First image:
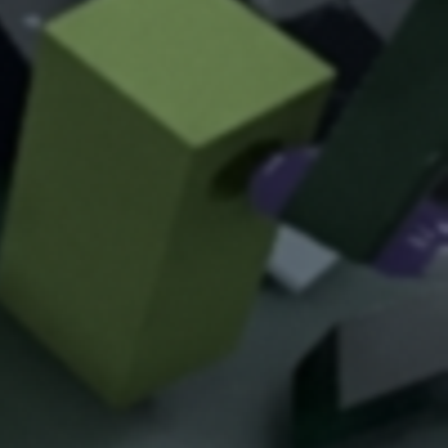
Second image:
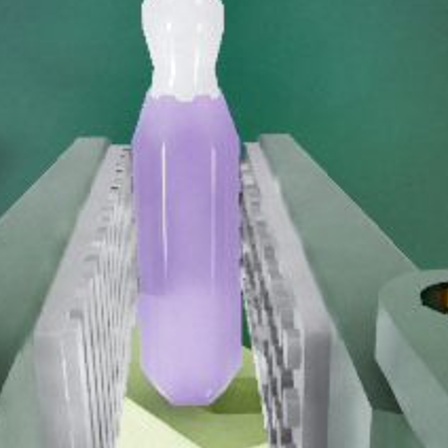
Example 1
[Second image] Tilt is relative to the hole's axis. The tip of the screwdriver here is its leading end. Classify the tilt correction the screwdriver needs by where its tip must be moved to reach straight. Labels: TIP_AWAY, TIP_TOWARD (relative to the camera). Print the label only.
TIP_TOWARD

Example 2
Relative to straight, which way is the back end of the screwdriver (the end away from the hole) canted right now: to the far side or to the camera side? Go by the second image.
Camera side

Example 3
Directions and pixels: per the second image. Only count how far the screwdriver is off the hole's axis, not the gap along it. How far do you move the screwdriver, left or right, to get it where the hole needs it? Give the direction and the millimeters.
8 mm right

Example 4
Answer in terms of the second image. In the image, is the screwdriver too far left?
Yes
